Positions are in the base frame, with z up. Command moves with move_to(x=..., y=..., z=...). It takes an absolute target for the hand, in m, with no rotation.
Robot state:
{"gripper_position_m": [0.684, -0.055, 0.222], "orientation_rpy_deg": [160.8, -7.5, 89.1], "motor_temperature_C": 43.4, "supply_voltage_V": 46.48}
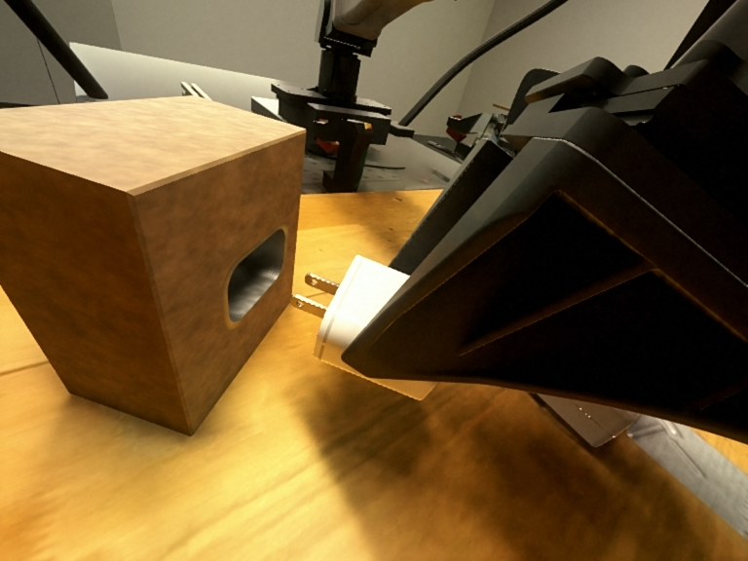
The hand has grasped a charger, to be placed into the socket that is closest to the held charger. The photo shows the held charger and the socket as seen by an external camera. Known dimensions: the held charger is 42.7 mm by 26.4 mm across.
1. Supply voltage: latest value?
46.48 V
